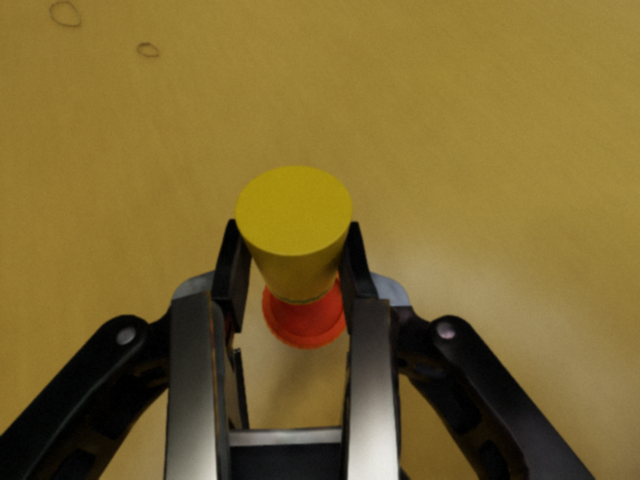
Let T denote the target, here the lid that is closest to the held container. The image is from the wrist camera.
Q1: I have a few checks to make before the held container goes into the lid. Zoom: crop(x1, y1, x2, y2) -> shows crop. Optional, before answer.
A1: crop(190, 180, 380, 370)
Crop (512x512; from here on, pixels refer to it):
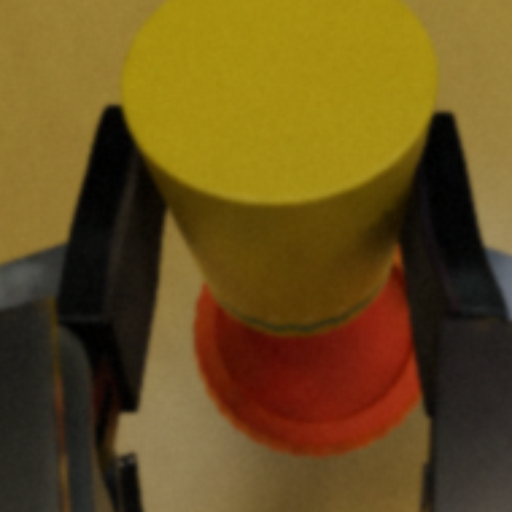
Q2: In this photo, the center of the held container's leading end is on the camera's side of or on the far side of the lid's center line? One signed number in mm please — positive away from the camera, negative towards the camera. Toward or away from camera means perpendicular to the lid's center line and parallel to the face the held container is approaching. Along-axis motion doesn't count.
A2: 7
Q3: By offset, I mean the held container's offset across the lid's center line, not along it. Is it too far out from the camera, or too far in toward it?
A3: Too far out from the camera, 7 mm.
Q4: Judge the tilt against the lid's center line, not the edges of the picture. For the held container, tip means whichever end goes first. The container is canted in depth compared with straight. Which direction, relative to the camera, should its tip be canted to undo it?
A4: Away from the camera
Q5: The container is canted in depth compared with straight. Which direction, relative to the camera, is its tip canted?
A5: Toward the camera
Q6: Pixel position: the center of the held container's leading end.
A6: (297, 247)
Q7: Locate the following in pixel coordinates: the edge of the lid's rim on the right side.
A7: (415, 311)
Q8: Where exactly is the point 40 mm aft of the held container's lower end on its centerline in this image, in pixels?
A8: (284, 110)
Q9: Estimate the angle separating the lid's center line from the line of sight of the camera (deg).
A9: 17°
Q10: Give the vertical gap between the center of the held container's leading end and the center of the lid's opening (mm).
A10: 20 mm
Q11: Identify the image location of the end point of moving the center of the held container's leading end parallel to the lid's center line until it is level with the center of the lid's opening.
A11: (300, 285)
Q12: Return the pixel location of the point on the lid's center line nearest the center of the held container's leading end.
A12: (314, 284)
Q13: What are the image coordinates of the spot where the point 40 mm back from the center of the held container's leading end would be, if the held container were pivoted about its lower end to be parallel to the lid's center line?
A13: (288, 139)
